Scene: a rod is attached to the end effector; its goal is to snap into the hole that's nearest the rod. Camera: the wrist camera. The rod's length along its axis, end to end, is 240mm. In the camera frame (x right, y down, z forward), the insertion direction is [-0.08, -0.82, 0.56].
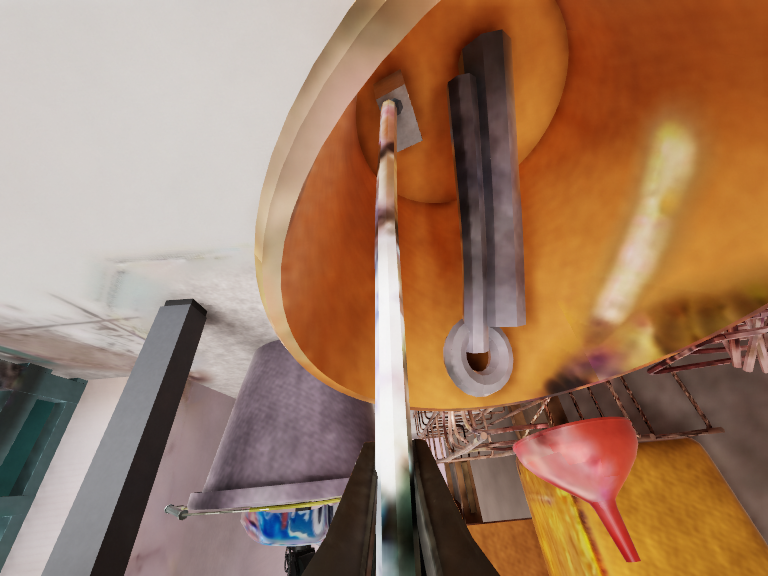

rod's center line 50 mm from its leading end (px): [389, 151]
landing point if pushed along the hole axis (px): [388, 107]
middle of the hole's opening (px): [394, 107]
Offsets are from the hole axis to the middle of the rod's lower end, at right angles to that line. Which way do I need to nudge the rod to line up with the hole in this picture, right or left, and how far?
Right, 3.7 mm
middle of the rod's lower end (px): [388, 108]
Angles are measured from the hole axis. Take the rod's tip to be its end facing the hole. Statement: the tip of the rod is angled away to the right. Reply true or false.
true
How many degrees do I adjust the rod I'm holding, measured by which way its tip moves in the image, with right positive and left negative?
-5°
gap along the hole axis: 1.3 mm
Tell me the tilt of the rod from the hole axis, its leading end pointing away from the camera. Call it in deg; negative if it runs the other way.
-1
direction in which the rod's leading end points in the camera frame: [0.00, -0.85, 0.53]
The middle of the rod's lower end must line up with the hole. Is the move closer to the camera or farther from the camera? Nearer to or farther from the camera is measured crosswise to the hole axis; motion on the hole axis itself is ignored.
farther
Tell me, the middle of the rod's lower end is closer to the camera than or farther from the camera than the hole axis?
closer
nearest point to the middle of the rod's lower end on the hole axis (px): [394, 108]
